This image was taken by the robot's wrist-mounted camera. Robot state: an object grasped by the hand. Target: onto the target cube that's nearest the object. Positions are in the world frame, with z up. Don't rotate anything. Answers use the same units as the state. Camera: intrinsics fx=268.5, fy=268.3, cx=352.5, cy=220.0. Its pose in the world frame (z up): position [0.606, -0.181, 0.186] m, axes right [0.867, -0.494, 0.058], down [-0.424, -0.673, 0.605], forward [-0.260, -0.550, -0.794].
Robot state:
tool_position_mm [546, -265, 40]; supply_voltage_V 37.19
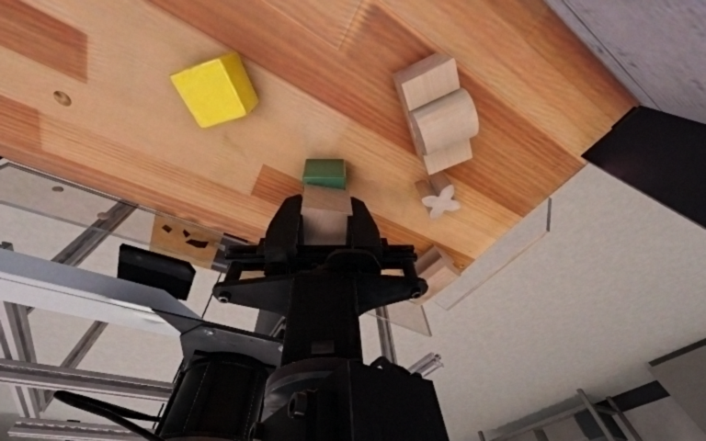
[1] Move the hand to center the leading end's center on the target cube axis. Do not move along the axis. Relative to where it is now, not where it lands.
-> [3, 5, 0]
